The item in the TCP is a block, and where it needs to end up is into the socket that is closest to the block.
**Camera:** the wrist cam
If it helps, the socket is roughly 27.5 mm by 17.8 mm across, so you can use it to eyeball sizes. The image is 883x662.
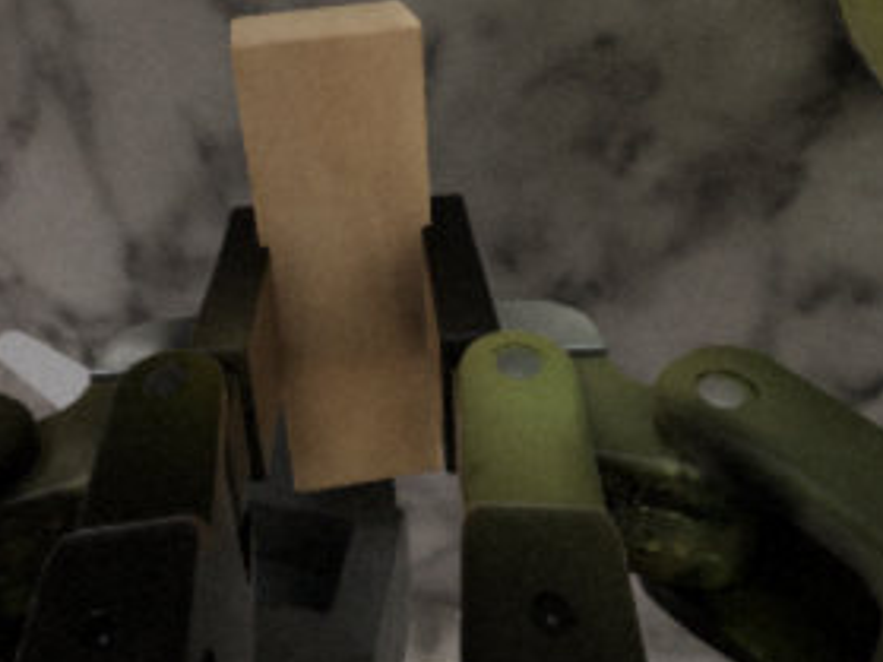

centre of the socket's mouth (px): [269, 549]
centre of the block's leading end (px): [363, 450]
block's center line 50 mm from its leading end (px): [338, 192]
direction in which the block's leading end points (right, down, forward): [0.08, 0.91, 0.41]
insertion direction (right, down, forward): [0.09, 0.85, 0.51]
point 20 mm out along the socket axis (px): [253, 476]
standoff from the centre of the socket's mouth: 17 mm
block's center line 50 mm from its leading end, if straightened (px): [337, 211]
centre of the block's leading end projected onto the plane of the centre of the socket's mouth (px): [370, 514]
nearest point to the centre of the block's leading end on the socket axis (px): [255, 486]
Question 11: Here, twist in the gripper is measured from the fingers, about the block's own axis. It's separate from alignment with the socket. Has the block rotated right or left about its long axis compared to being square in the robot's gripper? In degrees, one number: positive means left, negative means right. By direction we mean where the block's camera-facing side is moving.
-8
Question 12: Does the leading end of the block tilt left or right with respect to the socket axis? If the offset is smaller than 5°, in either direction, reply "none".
none
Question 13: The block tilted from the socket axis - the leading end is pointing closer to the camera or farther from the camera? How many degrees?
closer, 6°
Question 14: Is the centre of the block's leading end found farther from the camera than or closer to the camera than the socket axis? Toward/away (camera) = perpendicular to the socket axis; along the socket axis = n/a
farther
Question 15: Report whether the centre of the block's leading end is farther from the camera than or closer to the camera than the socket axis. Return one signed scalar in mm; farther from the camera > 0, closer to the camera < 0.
3
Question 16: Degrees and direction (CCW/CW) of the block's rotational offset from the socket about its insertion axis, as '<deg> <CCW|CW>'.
23 CCW
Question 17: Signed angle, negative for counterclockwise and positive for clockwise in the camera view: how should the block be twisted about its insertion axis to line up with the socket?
23°
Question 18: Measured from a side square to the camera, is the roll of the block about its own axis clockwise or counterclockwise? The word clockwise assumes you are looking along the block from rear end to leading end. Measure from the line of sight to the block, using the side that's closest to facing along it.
counterclockwise
